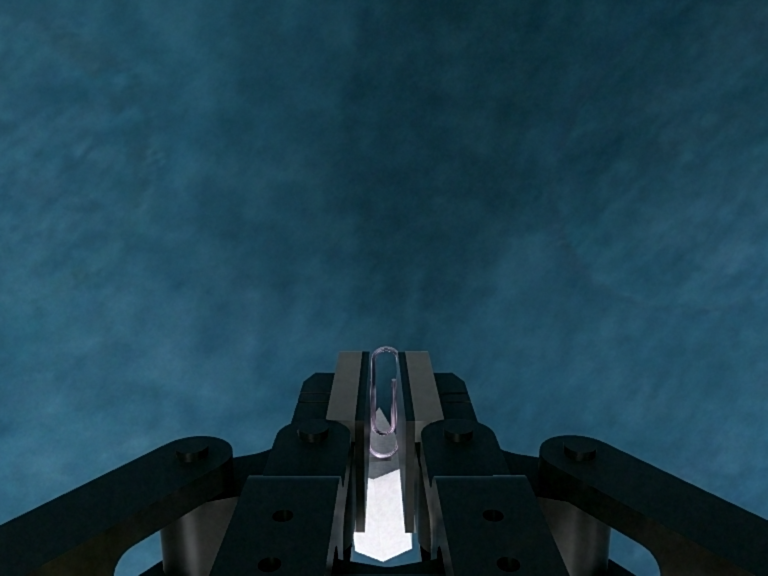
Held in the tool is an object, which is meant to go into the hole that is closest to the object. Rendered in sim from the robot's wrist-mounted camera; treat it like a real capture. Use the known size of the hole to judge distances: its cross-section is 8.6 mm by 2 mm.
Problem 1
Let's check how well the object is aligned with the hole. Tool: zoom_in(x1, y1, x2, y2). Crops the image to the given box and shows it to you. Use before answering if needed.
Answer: zoom_in(300, 330, 460, 490)
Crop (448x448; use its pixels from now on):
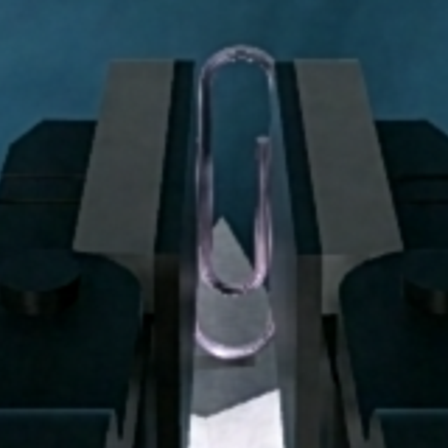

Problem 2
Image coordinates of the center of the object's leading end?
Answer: (234, 357)

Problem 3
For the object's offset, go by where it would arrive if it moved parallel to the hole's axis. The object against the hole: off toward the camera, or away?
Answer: toward the camera

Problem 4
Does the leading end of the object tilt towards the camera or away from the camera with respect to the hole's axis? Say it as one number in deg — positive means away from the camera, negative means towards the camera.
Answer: 1

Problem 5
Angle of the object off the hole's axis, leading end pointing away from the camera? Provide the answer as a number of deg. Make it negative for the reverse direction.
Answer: 1

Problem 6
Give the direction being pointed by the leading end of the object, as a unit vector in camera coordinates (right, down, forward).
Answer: [0.00, 0.93, 0.37]

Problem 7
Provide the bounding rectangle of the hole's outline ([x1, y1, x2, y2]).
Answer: [159, 352, 259, 371]

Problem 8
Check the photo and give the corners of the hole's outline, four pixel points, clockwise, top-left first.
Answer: (161, 358), (259, 352), (258, 366), (159, 371)

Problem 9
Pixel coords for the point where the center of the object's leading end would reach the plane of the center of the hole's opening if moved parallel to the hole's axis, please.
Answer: (238, 393)

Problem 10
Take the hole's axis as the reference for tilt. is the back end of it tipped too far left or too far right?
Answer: right

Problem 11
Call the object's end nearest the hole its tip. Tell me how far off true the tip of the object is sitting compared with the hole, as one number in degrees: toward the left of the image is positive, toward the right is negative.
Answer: 5°

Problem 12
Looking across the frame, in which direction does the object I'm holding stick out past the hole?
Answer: To the right.

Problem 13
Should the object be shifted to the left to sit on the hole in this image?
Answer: Yes
